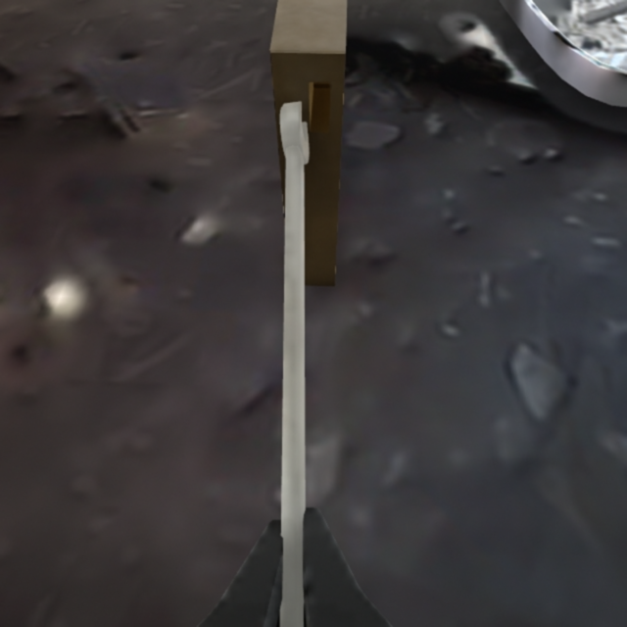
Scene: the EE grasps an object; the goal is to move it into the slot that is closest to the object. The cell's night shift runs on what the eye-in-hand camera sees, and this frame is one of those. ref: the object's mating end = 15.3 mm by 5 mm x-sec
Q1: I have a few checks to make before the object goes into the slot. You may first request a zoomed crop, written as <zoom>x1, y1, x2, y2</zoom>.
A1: <zoom>110, 0, 440, 330</zoom>
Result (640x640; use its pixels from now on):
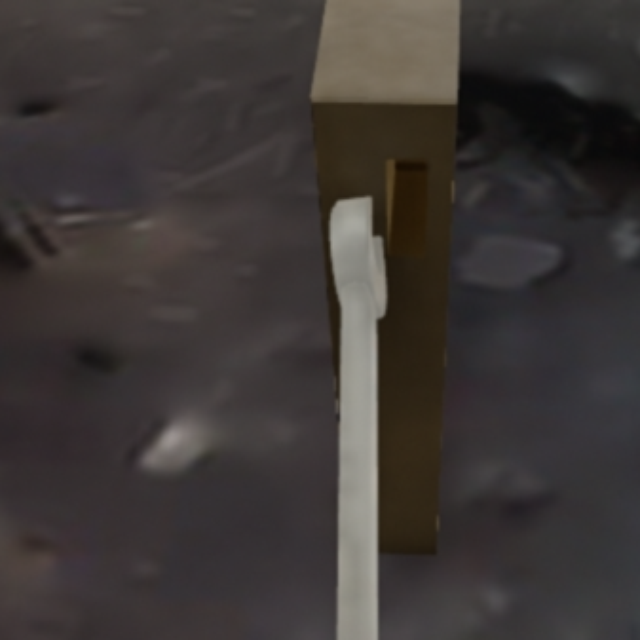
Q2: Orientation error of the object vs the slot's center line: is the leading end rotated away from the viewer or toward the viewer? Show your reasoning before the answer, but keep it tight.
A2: If it were straight, the object would be seen about 37° from end-on
It's seen about 47° from end-on
Its back end leans 47 - 37 = 10° away from the viewer, so its leading end points toward the viewer
Answer: toward
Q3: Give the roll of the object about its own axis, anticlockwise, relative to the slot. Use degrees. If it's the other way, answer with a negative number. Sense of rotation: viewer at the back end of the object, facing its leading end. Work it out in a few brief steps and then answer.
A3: Across its leading end, its midline runs from (342, 221) to (377, 216)
Matched to the slot, that would run from (341, 219) to (377, 218)
So it's rolled about 9° anticlockwise
Answer: 9
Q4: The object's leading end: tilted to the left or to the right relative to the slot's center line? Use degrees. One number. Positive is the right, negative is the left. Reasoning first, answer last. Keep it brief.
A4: Leading end at (359, 218)
50 mm back along its center line: (358, 540)
If it were straight, that would be at (329, 499)
The difference has a component of 31.0 px to the right
At about 8.53 px/mm, that's 31.0 / 8.53 = 3.6 mm
Its back end leans asin(3.6 / 50) = 4° that way, so its leading end points to the left
Answer: -4
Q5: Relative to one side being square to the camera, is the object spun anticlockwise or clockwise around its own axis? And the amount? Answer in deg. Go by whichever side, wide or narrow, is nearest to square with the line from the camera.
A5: 12° anticlockwise
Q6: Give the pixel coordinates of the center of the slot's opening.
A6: (406, 210)
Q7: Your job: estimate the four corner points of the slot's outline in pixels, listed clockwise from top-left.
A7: (386, 159), (427, 160), (425, 257), (387, 256)
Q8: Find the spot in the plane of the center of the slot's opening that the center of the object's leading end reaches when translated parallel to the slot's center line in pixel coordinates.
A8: (361, 204)
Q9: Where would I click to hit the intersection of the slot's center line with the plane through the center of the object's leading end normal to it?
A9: (405, 224)
